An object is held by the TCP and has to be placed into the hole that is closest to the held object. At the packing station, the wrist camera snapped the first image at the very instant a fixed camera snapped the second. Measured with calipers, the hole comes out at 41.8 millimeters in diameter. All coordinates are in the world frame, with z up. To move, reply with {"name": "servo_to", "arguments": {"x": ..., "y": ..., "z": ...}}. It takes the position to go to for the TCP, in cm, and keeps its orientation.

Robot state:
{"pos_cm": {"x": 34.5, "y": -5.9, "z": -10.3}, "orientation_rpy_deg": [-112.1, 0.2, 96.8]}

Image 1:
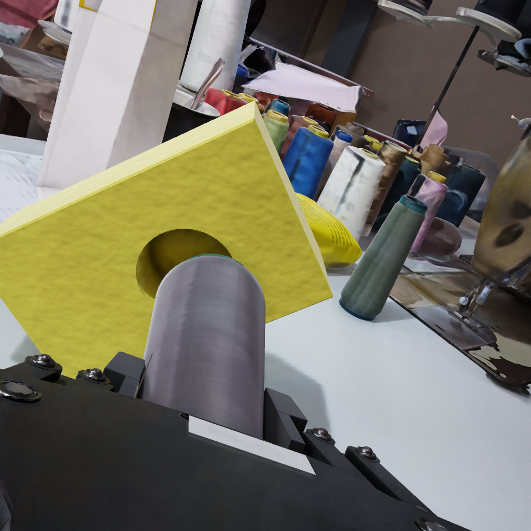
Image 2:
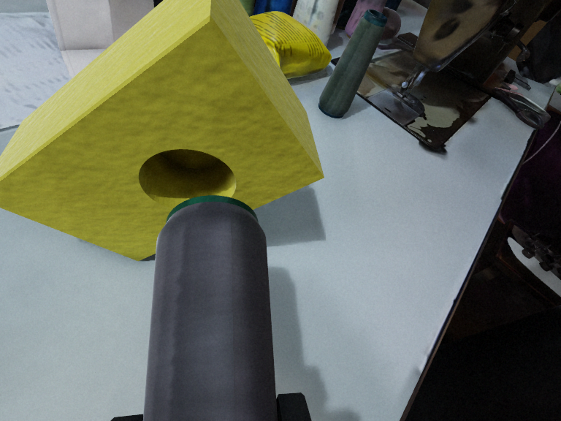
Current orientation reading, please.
[-112.1, 0.2, 96.8]
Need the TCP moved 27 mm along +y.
{"name": "servo_to", "arguments": {"x": 34.5, "y": -3.2, "z": -10.3}}
